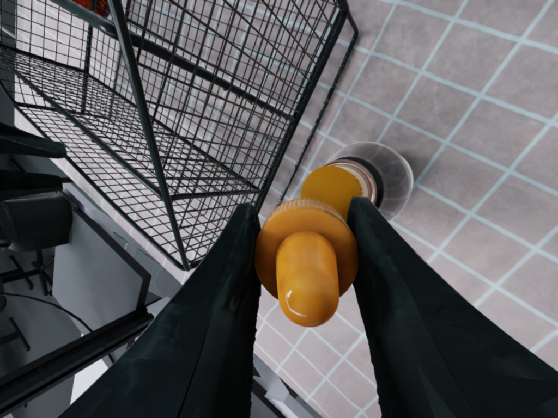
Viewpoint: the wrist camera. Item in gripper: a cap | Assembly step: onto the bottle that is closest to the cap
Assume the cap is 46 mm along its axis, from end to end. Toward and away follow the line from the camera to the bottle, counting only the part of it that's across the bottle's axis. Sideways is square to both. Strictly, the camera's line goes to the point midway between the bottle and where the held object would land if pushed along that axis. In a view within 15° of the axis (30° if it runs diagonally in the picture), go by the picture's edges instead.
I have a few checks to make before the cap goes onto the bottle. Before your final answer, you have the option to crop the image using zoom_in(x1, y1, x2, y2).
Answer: zoom_in(100, 80, 390, 370)
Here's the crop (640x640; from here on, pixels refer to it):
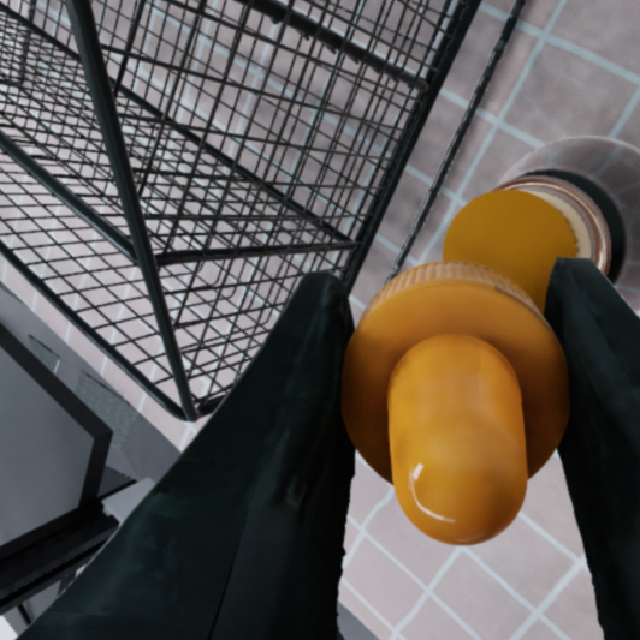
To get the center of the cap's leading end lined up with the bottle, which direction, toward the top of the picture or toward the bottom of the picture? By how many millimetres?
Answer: up, 11.0 mm
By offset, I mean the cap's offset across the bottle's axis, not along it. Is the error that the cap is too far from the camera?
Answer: Yes
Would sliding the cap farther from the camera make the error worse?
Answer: Yes
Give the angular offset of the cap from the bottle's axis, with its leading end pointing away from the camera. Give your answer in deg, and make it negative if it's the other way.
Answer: 22
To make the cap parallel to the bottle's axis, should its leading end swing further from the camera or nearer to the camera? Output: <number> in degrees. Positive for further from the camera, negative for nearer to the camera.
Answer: -22
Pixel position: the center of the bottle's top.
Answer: (505, 259)
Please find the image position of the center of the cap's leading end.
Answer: (450, 357)
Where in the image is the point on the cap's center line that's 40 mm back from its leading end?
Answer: (456, 470)
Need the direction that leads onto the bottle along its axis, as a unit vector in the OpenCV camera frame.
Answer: [0.48, -0.14, 0.86]
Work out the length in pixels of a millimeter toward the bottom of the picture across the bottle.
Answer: 5.4
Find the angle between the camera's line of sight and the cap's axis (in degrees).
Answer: 15°
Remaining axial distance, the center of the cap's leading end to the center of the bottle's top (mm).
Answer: 18.6 mm
